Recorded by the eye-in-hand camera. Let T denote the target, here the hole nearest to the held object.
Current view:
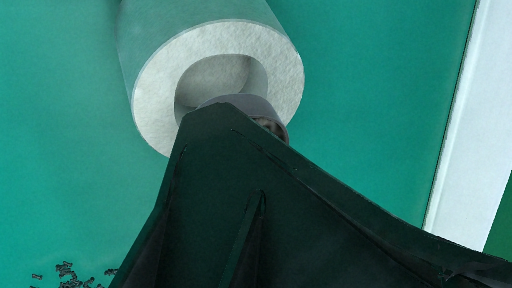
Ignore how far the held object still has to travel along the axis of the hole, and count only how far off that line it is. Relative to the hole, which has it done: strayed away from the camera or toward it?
away
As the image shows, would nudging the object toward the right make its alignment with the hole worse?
No
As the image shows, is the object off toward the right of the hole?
No
